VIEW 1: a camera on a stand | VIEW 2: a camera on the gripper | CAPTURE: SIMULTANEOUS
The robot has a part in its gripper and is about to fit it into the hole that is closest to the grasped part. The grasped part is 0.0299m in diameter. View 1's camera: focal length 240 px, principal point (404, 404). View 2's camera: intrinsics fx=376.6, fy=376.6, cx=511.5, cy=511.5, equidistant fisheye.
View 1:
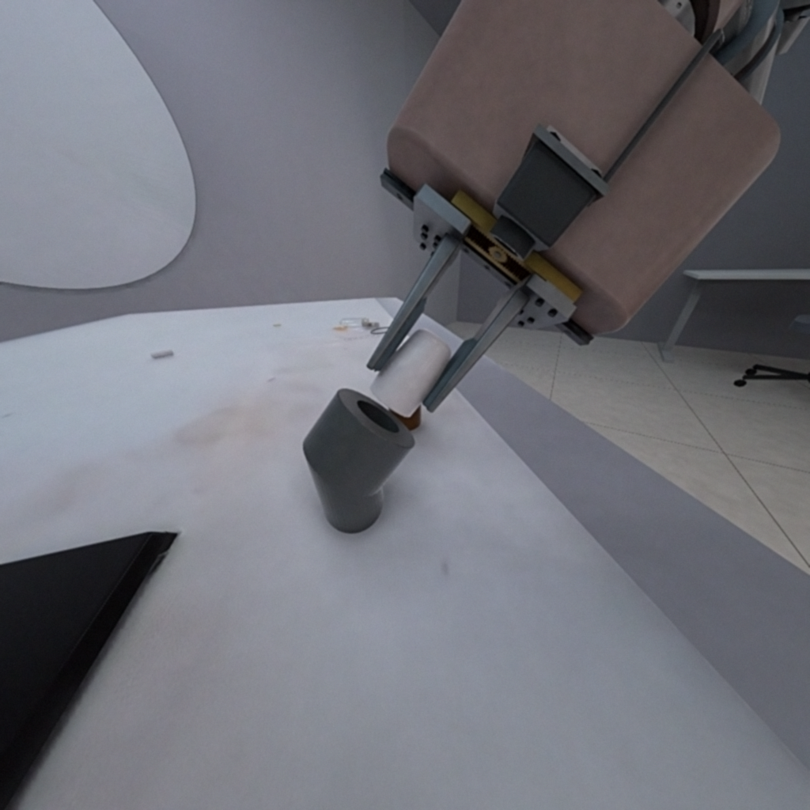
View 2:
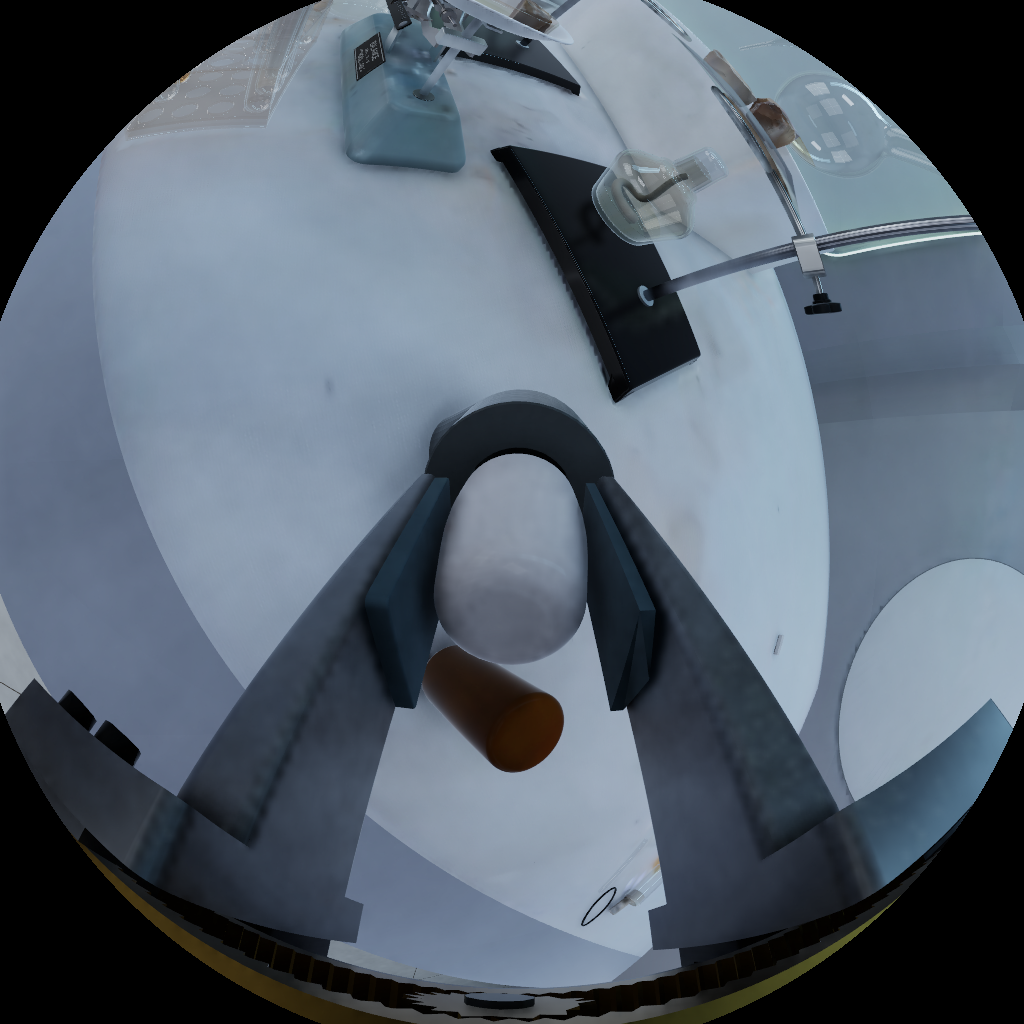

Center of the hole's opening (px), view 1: (378, 416)
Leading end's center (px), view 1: (390, 401)
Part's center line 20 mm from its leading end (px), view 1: (411, 373)
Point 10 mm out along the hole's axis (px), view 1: (388, 403)
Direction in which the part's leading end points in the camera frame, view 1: [-0.61, 0.77, 0.20]
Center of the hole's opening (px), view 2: (518, 500)
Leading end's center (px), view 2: (517, 510)
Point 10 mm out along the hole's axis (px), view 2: (517, 515)
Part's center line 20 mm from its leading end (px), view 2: (514, 547)
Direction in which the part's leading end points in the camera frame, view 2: [0.05, -0.37, 0.93]
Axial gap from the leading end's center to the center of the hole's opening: 12 mm
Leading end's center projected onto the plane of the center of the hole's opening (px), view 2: (518, 493)
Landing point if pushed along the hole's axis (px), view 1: (378, 416)
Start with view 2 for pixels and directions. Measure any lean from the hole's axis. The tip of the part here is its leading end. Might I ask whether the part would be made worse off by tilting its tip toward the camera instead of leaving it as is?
No
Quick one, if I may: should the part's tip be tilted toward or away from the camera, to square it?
Toward
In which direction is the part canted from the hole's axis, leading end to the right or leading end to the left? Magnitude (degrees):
0.7° right
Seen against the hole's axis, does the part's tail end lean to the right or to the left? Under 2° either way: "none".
none
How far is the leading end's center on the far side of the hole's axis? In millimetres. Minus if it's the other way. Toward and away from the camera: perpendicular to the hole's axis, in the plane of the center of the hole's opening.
-2
